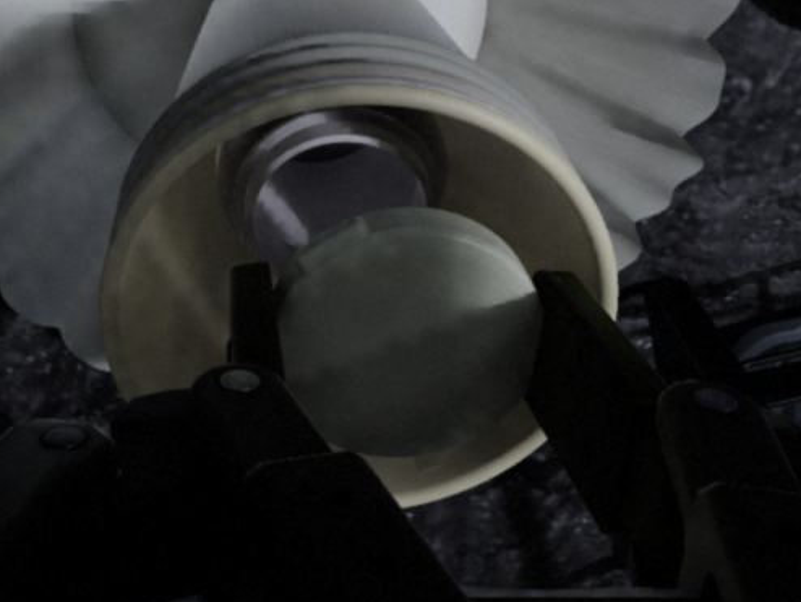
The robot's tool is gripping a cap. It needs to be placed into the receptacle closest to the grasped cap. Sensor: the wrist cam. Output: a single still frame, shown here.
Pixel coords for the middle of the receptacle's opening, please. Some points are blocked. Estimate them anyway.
(357, 323)
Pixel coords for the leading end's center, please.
(399, 323)
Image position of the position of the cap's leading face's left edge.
(267, 347)
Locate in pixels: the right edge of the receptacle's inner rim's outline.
(602, 285)
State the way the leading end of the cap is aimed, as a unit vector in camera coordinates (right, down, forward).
[-0.02, -0.44, 0.90]
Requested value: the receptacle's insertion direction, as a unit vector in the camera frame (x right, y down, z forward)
[0.02, -0.44, 0.90]
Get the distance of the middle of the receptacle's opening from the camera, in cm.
17.9 cm
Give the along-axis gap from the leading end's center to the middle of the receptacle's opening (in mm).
3.1 mm
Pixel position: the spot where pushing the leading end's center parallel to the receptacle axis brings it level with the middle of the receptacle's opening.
(396, 312)
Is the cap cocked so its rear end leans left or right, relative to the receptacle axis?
Right
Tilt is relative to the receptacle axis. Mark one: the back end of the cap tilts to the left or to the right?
right
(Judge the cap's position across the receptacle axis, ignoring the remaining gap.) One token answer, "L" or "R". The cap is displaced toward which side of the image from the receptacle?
R
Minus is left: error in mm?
6.6 mm
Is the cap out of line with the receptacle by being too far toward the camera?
Yes
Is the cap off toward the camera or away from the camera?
toward the camera
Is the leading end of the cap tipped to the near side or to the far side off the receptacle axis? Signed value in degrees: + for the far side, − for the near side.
0
